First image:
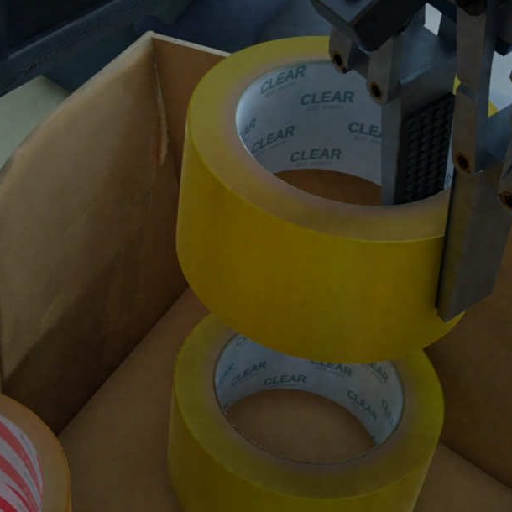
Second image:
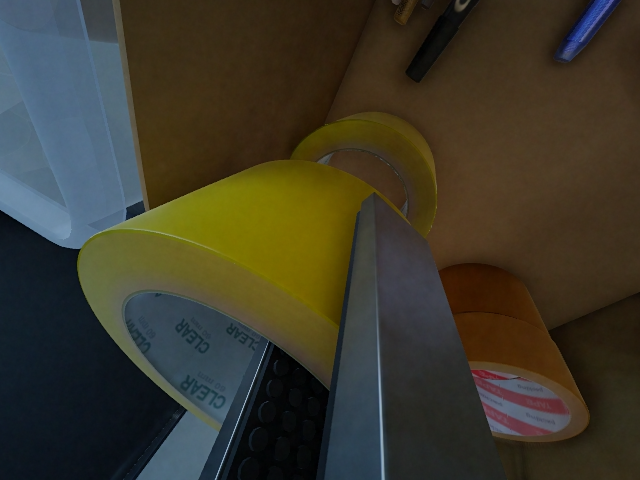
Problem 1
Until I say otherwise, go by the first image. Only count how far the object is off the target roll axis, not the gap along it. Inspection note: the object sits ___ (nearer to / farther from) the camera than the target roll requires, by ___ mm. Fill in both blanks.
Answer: Farther from, 1.7 mm

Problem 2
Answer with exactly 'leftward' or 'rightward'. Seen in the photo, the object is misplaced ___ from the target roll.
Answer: leftward
